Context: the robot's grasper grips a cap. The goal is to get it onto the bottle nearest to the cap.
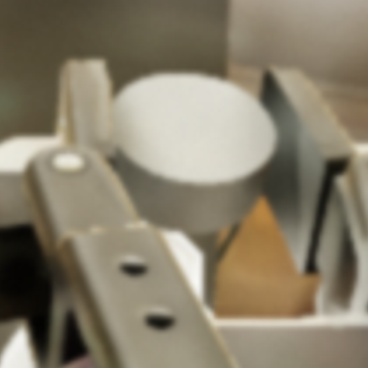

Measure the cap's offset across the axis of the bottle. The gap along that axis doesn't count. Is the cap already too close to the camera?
No

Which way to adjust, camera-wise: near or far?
Near.
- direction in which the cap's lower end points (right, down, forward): [-0.04, 0.84, 0.55]

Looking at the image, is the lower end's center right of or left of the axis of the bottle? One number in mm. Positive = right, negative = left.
4.1

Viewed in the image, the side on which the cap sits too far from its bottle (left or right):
Right
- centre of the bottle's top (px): (143, 266)
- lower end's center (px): (183, 174)
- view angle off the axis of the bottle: 38°

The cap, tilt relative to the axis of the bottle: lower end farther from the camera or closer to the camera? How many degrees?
closer, 3°

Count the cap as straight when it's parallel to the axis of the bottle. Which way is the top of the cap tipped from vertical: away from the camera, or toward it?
away
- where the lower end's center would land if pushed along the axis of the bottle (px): (168, 245)
